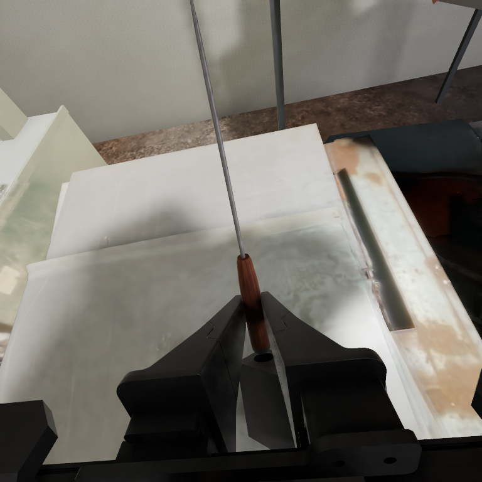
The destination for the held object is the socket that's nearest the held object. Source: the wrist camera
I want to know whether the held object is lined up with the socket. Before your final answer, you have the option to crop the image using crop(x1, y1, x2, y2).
crop(200, 270, 320, 390)
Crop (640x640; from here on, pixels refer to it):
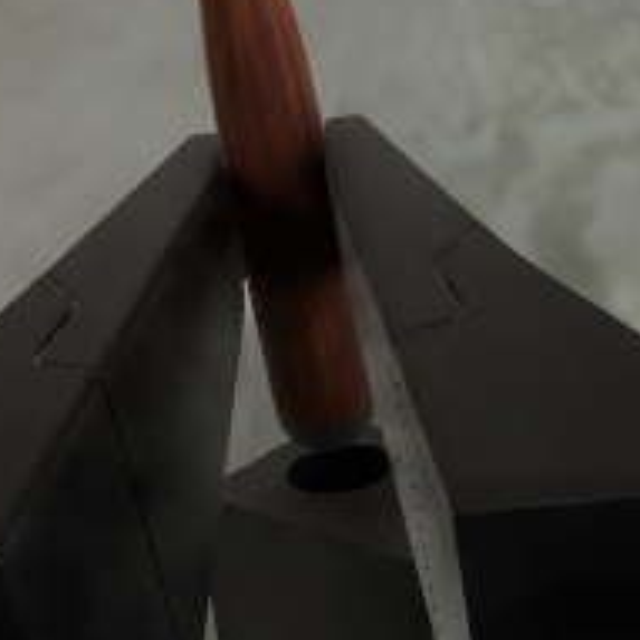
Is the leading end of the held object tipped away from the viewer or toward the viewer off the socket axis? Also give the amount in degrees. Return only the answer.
Away, 32 degrees
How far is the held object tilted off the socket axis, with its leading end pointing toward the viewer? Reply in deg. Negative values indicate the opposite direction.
-32
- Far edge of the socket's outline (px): (336, 445)
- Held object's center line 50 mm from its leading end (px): (263, 94)
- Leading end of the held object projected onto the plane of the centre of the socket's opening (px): (336, 462)
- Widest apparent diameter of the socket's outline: 109 px
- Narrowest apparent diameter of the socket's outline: 47 px
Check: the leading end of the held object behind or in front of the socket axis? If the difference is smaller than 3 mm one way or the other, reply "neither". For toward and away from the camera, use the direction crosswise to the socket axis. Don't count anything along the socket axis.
neither
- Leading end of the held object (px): (328, 415)
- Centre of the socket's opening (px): (340, 468)
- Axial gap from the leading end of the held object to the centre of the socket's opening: 5.6 mm
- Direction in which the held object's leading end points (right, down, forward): [0.17, 0.85, 0.51]
